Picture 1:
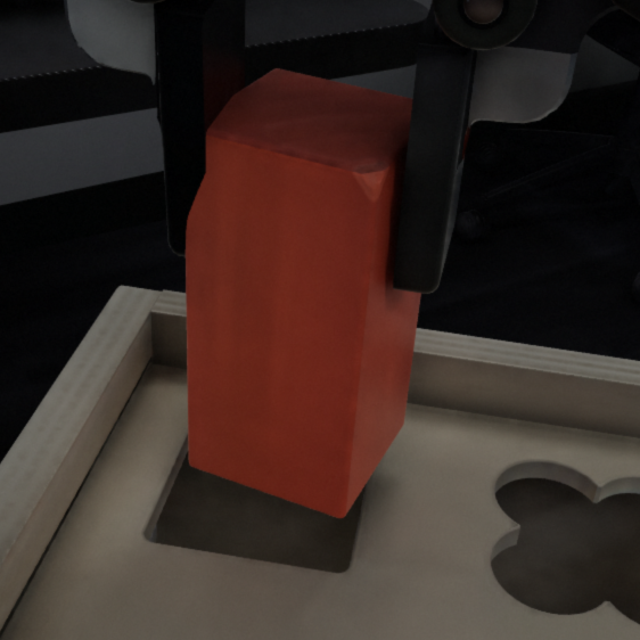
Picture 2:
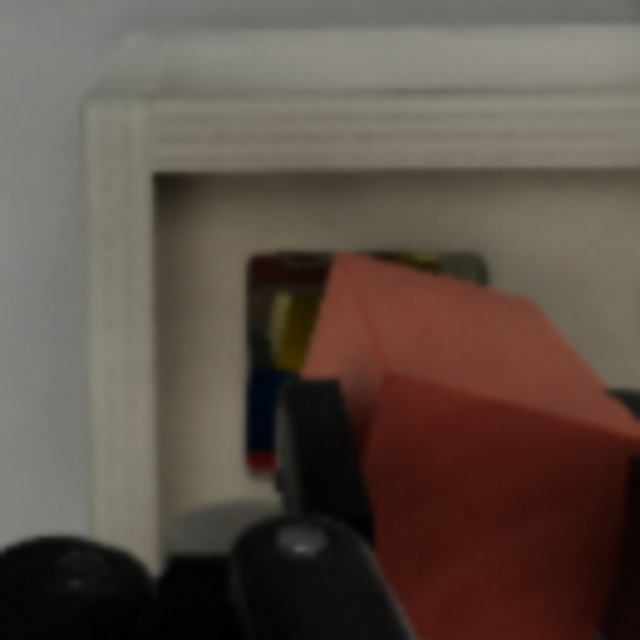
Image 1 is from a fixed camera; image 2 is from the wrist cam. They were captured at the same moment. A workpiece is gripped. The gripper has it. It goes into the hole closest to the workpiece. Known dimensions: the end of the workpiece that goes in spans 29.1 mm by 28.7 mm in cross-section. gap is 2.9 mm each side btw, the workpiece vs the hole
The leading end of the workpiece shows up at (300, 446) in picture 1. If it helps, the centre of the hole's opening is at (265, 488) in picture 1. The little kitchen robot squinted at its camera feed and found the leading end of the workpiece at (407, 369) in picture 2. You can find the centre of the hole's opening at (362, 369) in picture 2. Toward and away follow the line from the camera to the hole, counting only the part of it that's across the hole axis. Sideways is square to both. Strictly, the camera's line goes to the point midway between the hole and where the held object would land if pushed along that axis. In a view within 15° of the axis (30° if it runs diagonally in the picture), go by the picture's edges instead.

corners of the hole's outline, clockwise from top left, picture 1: (195, 415), (374, 444), (347, 574), (140, 539)
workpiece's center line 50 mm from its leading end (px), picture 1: (315, 180)
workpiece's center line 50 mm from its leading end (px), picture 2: (465, 500)
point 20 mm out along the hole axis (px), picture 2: (379, 411)
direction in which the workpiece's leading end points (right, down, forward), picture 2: [0.04, -0.24, 0.97]
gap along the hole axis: 9 mm
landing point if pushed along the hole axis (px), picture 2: (398, 352)
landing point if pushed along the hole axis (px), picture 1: (297, 484)
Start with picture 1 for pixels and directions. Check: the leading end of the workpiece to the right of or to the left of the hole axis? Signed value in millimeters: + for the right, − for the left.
6
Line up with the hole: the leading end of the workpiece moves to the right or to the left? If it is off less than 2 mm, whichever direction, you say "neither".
left
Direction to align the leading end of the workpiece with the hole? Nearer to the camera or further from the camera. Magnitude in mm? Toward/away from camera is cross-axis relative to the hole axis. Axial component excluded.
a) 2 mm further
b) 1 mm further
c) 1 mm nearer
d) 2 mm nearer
d
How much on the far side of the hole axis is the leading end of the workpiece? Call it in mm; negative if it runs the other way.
2
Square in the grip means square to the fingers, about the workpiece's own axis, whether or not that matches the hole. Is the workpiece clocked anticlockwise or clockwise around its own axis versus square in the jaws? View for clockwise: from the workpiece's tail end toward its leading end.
clockwise
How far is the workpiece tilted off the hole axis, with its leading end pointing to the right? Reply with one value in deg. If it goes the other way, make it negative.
0.9
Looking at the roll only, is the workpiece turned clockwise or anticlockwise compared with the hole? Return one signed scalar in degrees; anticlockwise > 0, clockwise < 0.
-14.4
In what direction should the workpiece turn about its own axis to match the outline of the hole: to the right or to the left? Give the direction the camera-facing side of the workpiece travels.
right
